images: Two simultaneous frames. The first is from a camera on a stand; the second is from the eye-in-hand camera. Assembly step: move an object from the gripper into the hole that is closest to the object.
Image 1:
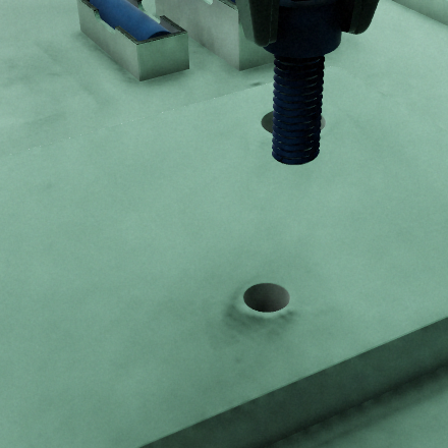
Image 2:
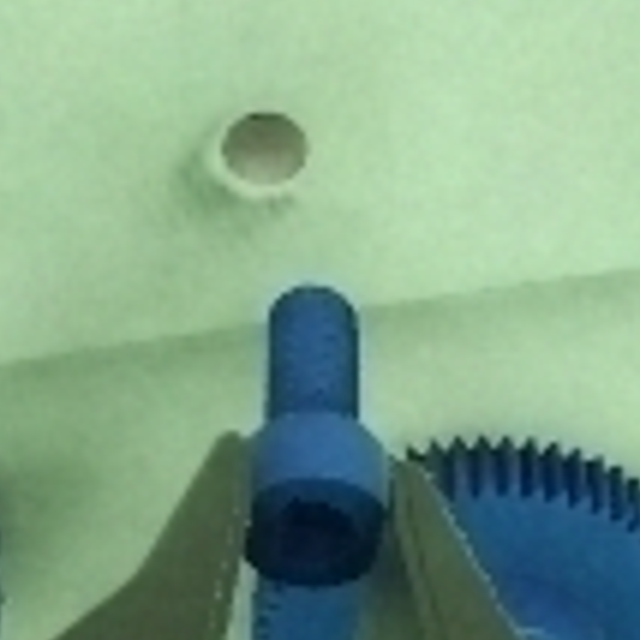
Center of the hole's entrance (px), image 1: (266, 296)
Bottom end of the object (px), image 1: (295, 154)
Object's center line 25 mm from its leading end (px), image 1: (301, 11)
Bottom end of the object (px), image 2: (312, 320)
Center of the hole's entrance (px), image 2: (265, 150)
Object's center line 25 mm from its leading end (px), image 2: (313, 509)
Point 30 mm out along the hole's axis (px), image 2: (256, 320)
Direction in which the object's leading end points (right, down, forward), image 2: [-0.04, -0.63, 0.77]
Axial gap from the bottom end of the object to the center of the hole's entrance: 3.02 cm
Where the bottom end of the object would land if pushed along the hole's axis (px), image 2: (313, 149)
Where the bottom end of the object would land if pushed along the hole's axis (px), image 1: (290, 290)
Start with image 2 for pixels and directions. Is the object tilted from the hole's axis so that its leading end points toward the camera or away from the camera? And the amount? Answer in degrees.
Toward, 0.6 degrees
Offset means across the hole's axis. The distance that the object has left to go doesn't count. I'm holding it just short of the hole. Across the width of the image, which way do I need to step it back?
To the left.
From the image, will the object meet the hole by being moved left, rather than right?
Yes
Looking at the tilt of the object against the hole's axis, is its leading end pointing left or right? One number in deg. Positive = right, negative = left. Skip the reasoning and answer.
-0.1
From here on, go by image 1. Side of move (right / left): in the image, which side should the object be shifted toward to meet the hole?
Left
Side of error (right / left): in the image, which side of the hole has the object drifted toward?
Right
